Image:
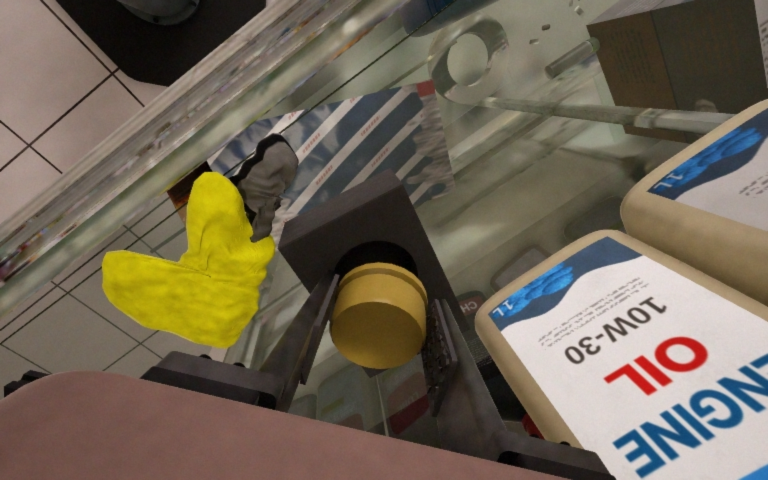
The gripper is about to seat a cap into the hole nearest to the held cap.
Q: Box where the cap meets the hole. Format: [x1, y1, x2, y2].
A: [260, 220, 420, 380]
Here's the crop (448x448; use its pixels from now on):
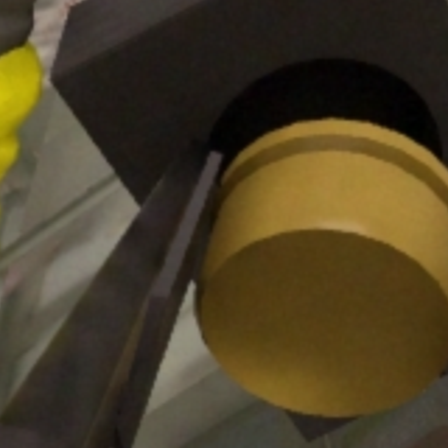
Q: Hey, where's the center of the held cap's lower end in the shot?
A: x=340, y=226
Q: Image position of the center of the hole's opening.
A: x=324, y=168
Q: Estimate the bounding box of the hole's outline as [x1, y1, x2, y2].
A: [202, 58, 442, 268]
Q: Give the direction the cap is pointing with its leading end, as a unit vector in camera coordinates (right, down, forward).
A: [0.08, -0.49, 0.87]
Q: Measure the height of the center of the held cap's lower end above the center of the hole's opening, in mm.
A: 20 mm
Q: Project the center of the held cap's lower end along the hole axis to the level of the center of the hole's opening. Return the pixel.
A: x=325, y=169
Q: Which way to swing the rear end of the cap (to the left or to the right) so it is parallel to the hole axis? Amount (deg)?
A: right, 14.2 degrees
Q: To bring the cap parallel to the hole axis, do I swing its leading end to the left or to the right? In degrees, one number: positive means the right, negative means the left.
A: -14.2
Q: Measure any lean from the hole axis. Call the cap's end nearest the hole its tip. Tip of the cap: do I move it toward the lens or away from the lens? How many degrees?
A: Away from the lens, 2.9°
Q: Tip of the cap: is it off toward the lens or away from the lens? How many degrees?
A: Toward the lens, 2.9°
